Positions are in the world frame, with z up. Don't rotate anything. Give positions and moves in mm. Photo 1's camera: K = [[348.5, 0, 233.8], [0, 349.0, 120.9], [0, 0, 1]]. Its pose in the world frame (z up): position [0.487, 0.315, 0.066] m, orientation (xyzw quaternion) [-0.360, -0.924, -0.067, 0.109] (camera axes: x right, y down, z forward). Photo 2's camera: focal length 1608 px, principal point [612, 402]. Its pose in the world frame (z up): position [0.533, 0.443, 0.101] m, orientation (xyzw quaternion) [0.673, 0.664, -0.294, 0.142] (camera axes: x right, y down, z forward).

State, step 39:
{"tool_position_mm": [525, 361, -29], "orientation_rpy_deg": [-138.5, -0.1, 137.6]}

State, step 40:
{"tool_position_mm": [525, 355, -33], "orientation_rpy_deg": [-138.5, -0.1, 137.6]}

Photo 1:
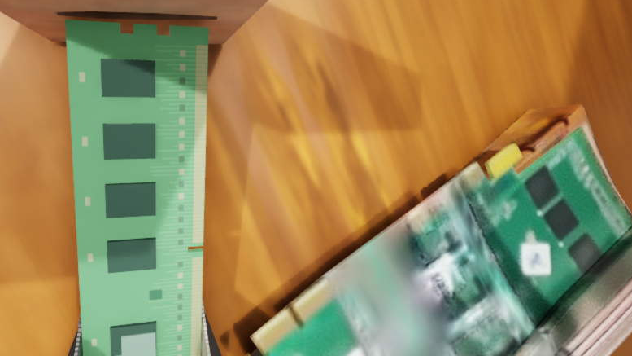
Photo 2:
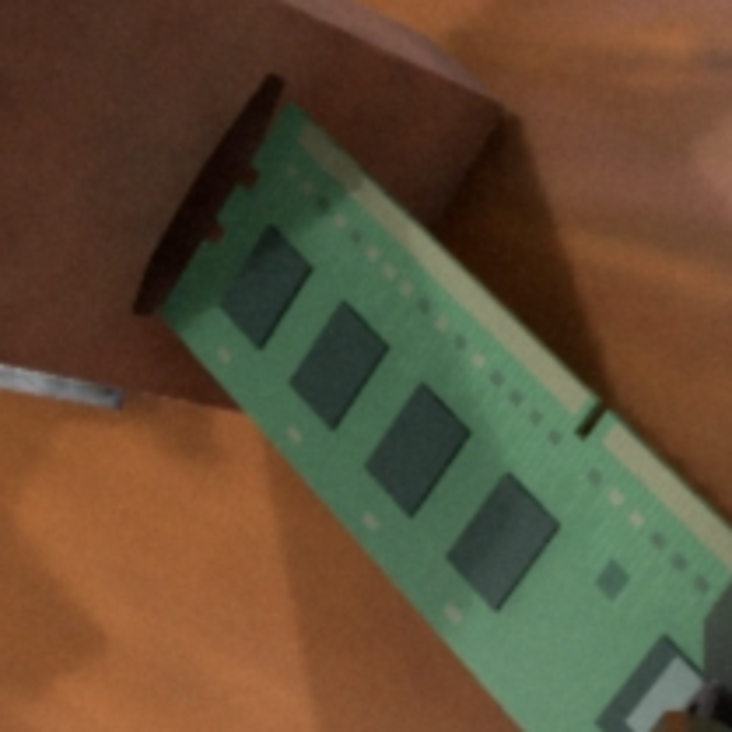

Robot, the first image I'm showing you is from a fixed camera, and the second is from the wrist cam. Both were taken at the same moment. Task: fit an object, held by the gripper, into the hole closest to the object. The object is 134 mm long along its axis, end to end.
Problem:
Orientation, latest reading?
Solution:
[-138.5, -0.1, 137.6]

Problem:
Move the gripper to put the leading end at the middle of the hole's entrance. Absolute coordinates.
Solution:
[524, 354, -31]

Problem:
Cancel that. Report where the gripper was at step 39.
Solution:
[525, 361, -29]
